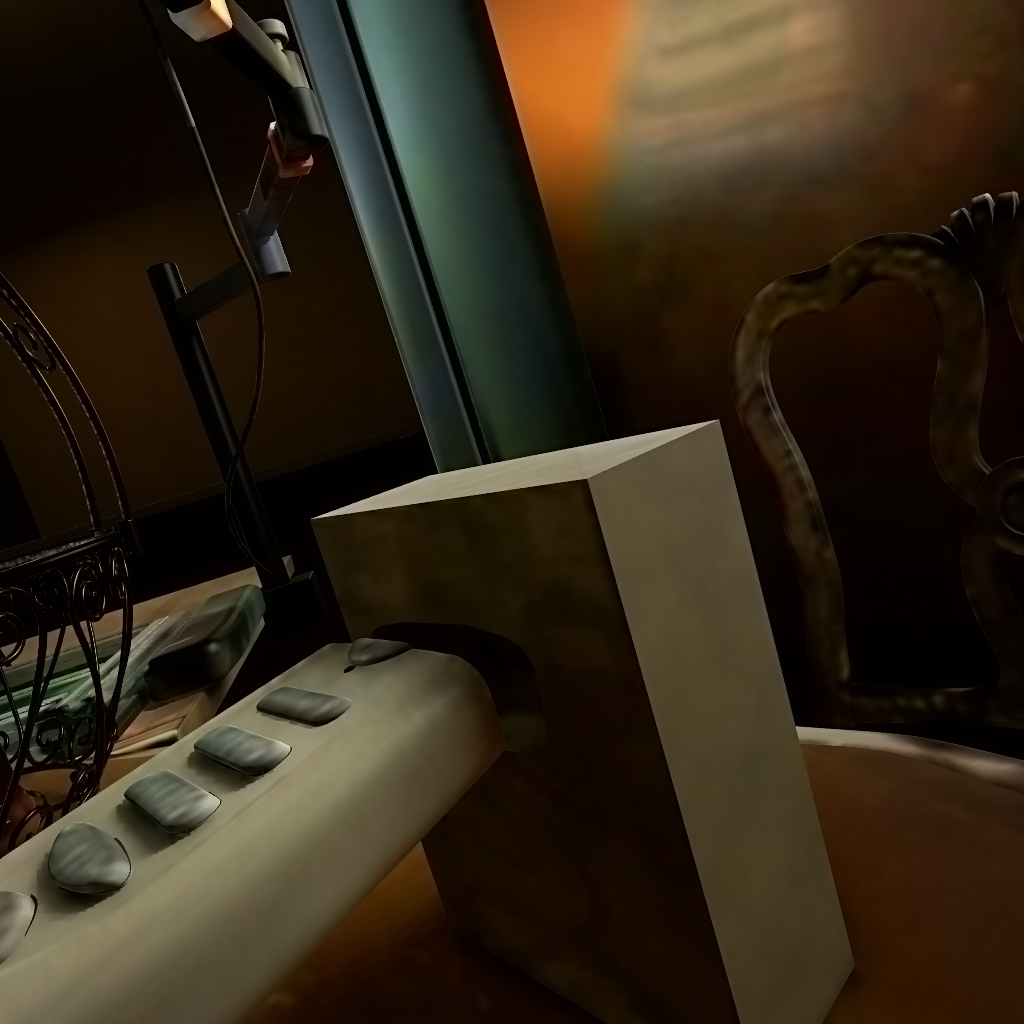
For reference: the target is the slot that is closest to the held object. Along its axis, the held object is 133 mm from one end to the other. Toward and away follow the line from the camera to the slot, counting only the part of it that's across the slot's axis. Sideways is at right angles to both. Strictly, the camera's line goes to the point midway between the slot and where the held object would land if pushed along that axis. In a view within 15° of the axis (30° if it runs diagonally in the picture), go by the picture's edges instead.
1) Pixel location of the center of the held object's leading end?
(413, 689)

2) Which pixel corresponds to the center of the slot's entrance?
(451, 683)

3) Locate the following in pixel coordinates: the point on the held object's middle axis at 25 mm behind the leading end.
(293, 788)

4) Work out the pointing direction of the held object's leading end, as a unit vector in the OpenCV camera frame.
[0.64, -0.45, 0.63]

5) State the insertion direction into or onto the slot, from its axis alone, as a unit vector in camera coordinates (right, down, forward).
[0.70, -0.32, 0.64]

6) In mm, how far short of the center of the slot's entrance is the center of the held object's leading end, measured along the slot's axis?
12.9 mm

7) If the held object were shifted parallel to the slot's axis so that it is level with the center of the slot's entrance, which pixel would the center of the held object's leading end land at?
(468, 656)

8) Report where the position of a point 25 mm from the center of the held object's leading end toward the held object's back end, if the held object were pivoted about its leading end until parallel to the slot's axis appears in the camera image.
(282, 767)

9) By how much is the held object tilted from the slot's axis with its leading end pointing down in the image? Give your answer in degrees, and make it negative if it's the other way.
-8

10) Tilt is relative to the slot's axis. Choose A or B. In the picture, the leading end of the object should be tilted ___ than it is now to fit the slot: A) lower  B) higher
A

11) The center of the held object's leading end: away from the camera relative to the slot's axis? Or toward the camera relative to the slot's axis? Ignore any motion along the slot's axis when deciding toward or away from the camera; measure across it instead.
toward
